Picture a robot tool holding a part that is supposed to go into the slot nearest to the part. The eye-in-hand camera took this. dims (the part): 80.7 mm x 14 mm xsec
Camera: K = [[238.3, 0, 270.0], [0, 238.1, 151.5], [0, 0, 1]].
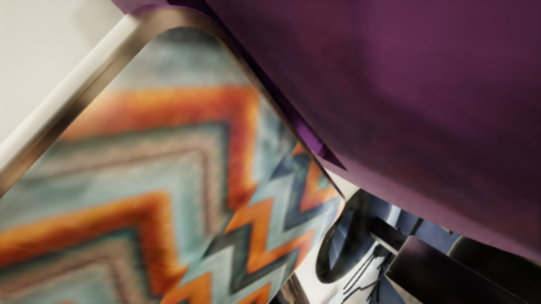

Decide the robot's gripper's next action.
Swing the part's back end 6° right, pivoting on its leading end. Shift the part 7.3 mm left and 3.1 mm away from the camera. Then push it straight in.
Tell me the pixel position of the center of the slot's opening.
[281, 107]
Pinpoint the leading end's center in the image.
[294, 137]
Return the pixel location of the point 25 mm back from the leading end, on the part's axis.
[229, 213]
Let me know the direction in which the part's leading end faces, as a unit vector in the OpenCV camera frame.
[0.65, -0.76, 0.07]
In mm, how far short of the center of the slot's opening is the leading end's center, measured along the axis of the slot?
5.3 mm
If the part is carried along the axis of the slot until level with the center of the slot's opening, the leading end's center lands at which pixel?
[305, 120]
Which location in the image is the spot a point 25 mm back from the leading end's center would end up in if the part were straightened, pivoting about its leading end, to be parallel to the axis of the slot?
[238, 219]
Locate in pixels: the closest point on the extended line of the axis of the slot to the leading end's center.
[270, 123]
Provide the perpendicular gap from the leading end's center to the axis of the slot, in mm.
7.9
